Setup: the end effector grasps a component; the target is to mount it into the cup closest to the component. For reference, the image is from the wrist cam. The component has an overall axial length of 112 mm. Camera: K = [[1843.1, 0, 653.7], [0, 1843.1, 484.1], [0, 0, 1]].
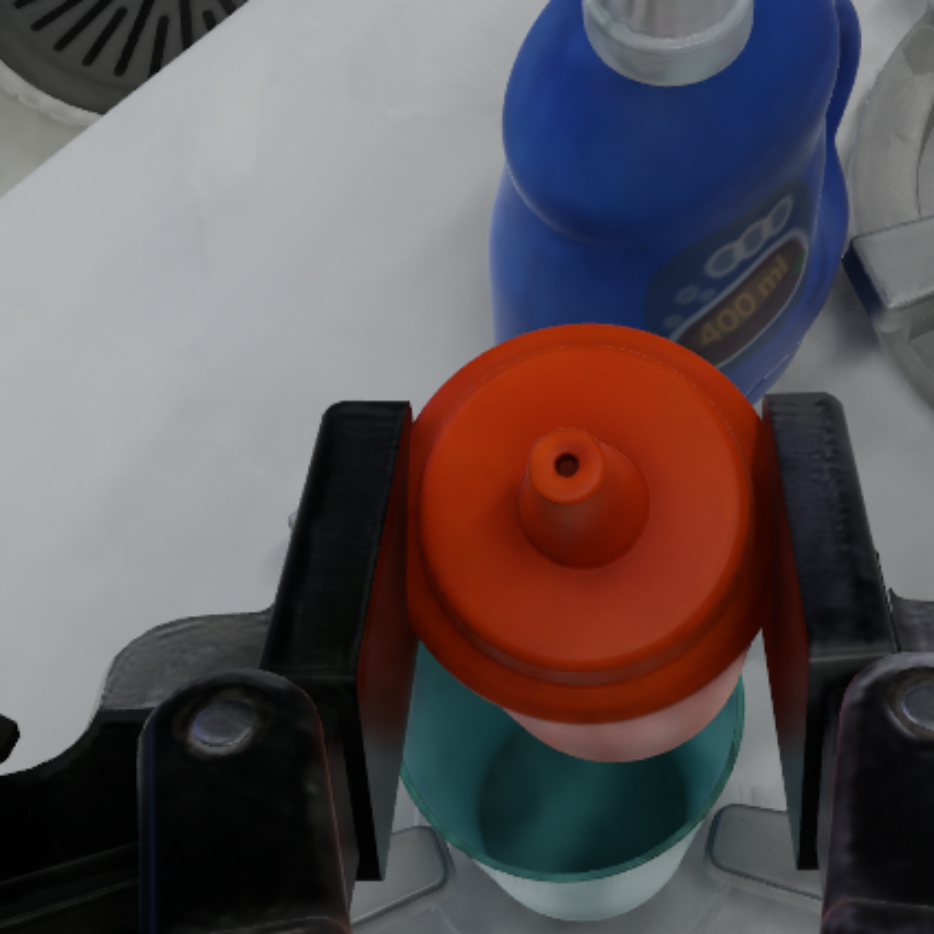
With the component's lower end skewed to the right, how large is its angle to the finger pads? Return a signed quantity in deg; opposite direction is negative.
2
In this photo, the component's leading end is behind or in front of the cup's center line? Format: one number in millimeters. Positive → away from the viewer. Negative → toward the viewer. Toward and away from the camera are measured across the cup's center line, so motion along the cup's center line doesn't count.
5.5
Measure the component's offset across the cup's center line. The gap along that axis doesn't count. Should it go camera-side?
Yes.
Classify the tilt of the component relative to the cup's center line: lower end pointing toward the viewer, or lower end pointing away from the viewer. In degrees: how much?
Away, 12 degrees
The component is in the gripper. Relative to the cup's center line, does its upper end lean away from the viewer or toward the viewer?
Toward
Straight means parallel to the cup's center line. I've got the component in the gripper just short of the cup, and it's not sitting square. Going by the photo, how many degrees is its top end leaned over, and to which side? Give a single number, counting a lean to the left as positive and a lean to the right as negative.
2°
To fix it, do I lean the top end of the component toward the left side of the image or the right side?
Right side
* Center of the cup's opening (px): [566, 703]
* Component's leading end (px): [614, 628]
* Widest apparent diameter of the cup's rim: 341 px
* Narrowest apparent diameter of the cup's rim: 324 px
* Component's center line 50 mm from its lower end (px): [601, 575]
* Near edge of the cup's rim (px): [586, 872]
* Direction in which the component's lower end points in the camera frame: [0.01, 0.19, 0.98]
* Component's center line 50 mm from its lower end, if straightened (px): [603, 481]
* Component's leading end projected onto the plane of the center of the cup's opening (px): [617, 657]
